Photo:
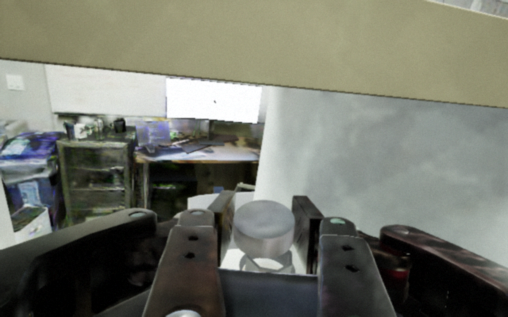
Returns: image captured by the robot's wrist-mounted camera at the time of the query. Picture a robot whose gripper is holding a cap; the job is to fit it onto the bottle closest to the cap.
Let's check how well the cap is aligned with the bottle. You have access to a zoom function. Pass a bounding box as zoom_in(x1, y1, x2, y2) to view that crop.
zoom_in(190, 200, 300, 310)
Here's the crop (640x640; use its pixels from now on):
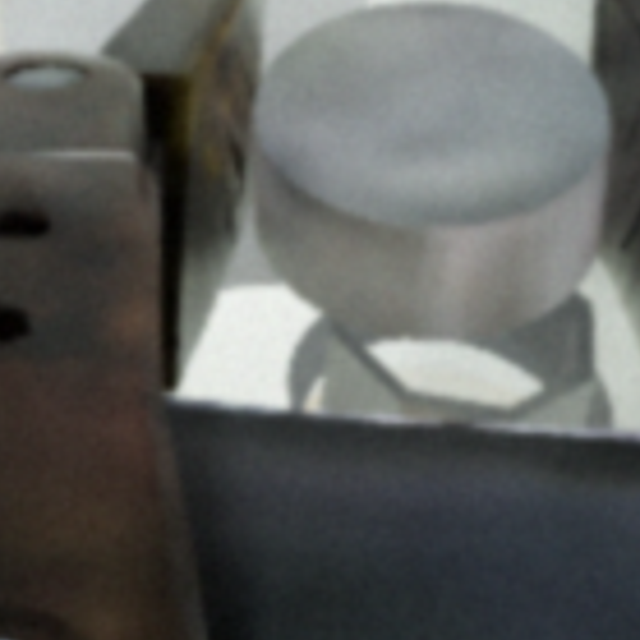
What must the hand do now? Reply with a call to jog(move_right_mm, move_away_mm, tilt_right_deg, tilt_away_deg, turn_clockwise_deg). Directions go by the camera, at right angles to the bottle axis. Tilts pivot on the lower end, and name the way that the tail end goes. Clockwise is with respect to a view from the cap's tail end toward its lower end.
jog(4.4, -1.9, 6, 6, 0)
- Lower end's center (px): [428, 212]
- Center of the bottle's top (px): [464, 317]
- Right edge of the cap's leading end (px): [602, 233]
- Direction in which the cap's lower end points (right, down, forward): [-0.01, 0.90, 0.44]
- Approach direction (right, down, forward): [-0.13, 0.92, 0.37]
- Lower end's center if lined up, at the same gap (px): [479, 237]
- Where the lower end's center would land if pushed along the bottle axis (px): [414, 290]
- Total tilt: 8°
